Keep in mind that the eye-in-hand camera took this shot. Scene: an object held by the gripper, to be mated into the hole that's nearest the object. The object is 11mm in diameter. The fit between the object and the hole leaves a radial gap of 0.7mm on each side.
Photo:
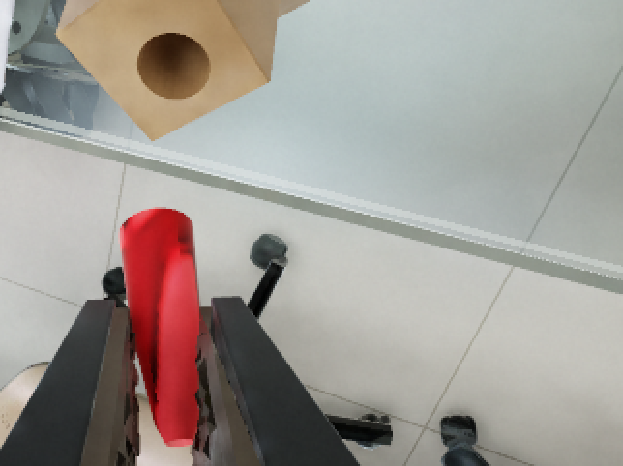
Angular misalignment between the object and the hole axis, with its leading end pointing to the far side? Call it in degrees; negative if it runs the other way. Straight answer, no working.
3
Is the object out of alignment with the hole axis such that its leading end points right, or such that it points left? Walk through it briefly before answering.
Leading end at (156, 233)
30 mm back along its center line: (177, 426)
If it were straight, that would be at (118, 425)
The difference has a component of 57.9 px right
At about 7.91 px/mm, that's 57.9 / 7.91 = 7.3 mm
Its back end leans asin(7.3 / 30) = 14° that way, so its leading end points left
Answer: left
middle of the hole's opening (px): (173, 68)
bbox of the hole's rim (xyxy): [136, 32, 210, 99]
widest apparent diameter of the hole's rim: 74 px
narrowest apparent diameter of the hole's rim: 66 px
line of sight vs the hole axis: 39 deg
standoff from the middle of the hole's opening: 32.6 mm
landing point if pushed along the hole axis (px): (186, 76)
